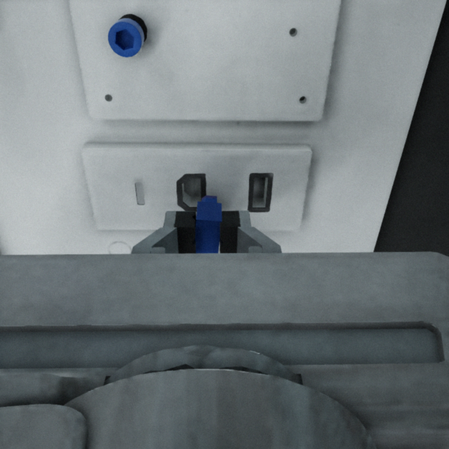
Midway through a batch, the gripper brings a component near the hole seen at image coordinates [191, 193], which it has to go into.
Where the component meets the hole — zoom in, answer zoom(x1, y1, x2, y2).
zoom(150, 150, 260, 260)
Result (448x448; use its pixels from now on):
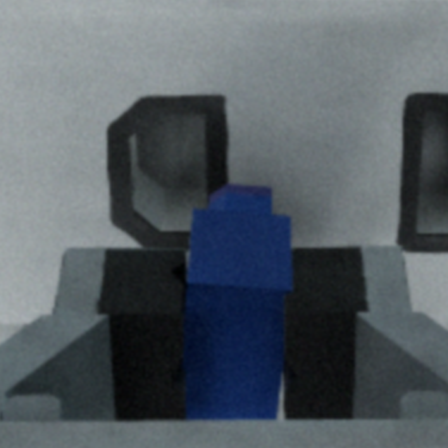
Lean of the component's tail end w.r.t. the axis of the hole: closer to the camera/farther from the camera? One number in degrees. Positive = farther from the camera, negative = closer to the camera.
-1
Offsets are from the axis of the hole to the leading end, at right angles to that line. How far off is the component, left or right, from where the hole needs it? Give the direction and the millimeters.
9.2 mm right
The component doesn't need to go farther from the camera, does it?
No, it doesn't.
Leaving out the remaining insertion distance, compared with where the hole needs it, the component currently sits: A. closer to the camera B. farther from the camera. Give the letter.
B
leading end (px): (235, 240)
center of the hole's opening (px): (168, 176)
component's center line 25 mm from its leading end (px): (233, 352)
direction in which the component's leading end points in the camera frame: [-0.02, -0.56, 0.83]
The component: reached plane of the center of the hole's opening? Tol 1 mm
no
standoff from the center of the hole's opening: 6.1 mm
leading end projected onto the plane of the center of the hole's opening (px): (236, 214)
